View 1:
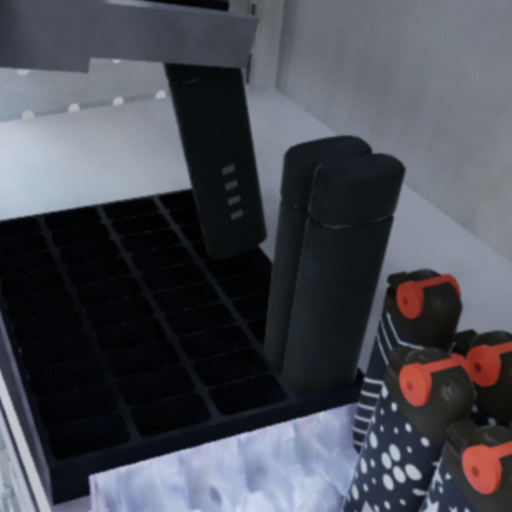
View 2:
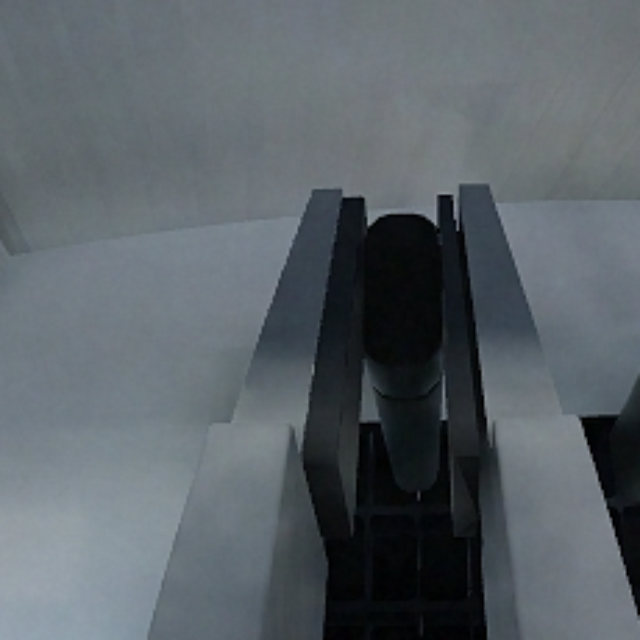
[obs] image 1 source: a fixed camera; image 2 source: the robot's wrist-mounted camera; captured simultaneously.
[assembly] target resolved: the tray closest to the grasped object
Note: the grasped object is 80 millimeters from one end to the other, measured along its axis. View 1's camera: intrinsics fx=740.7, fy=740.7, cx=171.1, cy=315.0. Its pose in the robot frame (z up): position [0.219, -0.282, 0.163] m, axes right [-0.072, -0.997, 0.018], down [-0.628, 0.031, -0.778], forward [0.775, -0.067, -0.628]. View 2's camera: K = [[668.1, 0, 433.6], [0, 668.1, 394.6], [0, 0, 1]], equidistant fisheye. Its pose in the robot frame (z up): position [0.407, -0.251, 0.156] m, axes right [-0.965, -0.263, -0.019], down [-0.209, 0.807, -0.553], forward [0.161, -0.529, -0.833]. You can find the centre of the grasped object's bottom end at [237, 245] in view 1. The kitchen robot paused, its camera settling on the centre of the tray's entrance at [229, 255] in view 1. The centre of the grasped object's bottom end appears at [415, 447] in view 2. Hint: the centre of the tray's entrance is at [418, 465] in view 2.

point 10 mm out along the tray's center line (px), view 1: [231, 231]
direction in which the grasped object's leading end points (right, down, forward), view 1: [0.21, 0.69, 0.69]
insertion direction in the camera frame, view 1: [-0.02, 0.78, 0.63]
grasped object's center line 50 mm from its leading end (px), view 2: [408, 369]
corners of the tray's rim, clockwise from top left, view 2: [231, 430], [607, 421], [620, 498], [220, 506]
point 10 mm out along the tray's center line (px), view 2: [416, 444]
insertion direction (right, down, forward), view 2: [0.02, 0.55, 0.83]
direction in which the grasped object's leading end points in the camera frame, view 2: [-0.01, 0.33, 0.94]
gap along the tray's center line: 3.5 mm
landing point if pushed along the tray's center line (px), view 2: [415, 454]
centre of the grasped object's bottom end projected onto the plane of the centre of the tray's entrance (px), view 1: [236, 253]
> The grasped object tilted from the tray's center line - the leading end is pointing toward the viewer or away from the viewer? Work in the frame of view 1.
away
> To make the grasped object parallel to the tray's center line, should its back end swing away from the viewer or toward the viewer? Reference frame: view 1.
away
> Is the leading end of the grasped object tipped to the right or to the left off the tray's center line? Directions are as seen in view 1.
right
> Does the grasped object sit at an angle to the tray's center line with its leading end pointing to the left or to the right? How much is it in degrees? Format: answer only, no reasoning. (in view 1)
right, 12 degrees
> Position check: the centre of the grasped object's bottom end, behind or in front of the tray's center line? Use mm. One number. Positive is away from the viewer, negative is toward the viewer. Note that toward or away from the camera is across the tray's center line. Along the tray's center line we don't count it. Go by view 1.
1.9
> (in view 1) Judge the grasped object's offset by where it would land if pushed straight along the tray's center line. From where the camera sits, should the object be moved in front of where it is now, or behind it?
in front
